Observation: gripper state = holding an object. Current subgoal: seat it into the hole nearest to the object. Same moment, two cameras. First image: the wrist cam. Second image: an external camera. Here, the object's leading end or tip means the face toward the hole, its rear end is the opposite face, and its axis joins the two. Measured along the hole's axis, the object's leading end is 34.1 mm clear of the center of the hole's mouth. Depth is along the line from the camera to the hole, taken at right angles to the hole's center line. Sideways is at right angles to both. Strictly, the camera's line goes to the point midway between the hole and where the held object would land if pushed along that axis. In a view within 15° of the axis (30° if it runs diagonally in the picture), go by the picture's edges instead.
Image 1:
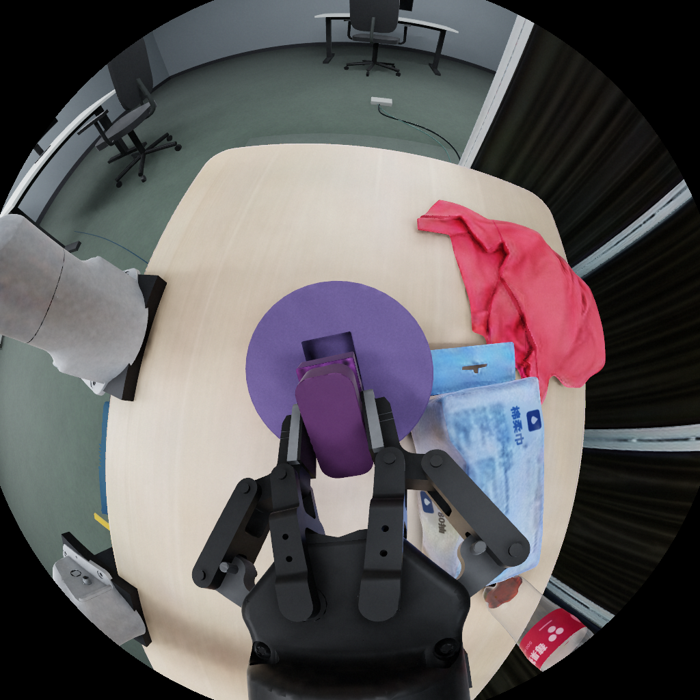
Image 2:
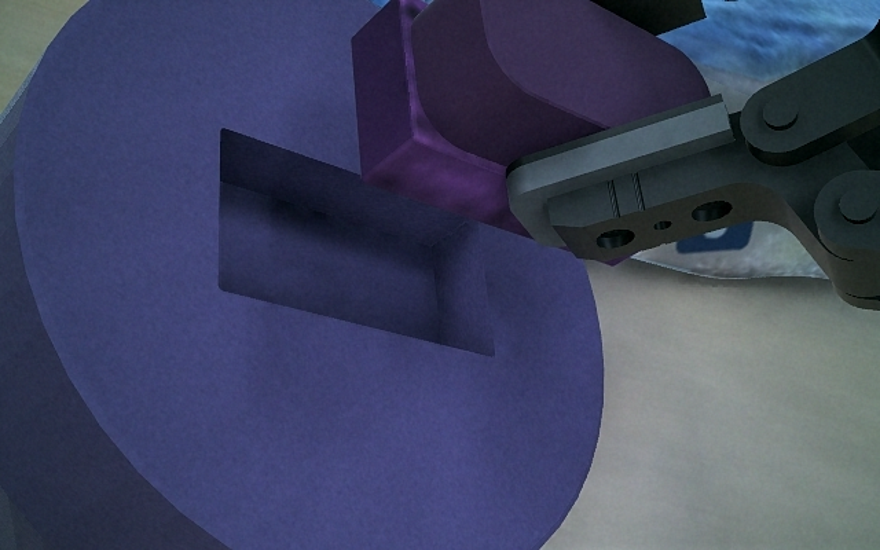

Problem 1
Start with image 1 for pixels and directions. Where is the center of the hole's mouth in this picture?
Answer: [336, 381]
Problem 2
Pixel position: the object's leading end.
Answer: [340, 405]
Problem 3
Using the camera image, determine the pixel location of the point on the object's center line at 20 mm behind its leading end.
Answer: [337, 420]
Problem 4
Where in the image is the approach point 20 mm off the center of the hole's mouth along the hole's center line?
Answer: [334, 391]
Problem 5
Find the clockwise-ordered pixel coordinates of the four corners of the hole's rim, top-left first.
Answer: [301, 341], [351, 330], [370, 417], [324, 425]
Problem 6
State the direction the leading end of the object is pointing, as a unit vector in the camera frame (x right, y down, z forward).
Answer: [0.03, -0.21, 0.98]
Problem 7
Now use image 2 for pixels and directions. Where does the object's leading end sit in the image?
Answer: [488, 158]
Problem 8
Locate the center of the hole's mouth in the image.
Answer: [364, 247]
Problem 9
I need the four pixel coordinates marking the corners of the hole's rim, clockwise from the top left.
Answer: [218, 125], [477, 215], [495, 357], [217, 289]
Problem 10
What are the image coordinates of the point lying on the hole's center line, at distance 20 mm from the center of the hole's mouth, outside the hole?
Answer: [424, 203]
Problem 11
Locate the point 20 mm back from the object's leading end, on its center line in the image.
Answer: [562, 104]
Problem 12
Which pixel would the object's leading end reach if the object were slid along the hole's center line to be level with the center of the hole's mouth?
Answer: [382, 236]
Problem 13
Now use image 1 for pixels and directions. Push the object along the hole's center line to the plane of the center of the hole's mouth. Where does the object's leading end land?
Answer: [343, 386]
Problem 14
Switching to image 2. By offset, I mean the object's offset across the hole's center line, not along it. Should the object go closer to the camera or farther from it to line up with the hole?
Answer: Closer
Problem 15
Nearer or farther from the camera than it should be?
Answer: farther
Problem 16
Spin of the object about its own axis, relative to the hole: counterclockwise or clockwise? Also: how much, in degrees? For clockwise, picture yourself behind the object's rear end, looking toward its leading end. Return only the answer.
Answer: 1° counterclockwise
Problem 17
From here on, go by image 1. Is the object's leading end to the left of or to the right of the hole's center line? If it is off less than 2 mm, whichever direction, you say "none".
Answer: right
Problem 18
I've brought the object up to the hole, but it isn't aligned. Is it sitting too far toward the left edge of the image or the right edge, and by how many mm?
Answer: The right edge, 6 mm
